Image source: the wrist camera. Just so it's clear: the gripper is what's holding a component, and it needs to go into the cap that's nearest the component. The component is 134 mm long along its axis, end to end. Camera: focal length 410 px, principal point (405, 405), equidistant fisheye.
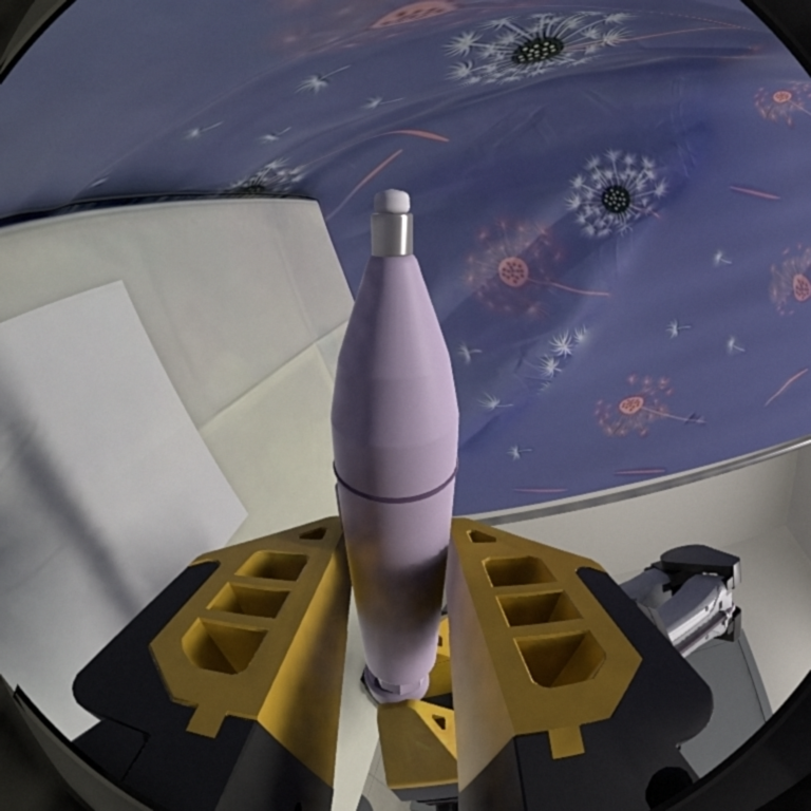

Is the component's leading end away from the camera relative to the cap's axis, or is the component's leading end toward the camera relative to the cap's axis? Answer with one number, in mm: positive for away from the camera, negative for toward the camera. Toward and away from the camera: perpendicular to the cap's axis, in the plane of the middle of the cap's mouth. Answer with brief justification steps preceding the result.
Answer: Leading end at (401, 672), cap at (395, 669)
Gap along the axis ≈ 1.8 mm
Pushed straight in, it lands at (401, 674)
Its miss has a component of 7.1 px toward the camera
Scale that way ≈ 2.52 px/mm
Offset = 7.1 / 2.52 = 2.8 mm
So: -2.8
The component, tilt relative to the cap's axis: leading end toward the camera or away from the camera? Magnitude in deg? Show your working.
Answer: Leading end at (401, 672)
50 mm back along its center line: (398, 590)
If it were straight, that would be at (377, 587)
The difference has a component of 7.9 px toward the camera
At about 3.2 px/mm, that's 7.9 / 3.2 = 2.5 mm
Its back end leans asin(2.5 / 50) = 3° that way, so its leading end points away from the camera
So: away, 3°
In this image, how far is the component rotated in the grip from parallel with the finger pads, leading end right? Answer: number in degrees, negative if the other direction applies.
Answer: 0
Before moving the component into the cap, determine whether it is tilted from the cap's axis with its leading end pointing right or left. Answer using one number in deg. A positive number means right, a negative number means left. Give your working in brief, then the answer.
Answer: Leading end at (401, 672)
50 mm back along its center line: (398, 590)
If it were straight, that would be at (377, 587)
The difference has a component of 19.3 px right
At about 4.14 px/mm, that's 19.3 / 4.14 = 4.7 mm
Its back end leans asin(4.7 / 50) = 5° that way, so its leading end points left
So: -5
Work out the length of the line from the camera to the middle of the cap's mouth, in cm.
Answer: 14.8 cm
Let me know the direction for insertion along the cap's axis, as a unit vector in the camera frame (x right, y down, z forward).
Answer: [0.11, 0.88, 0.46]
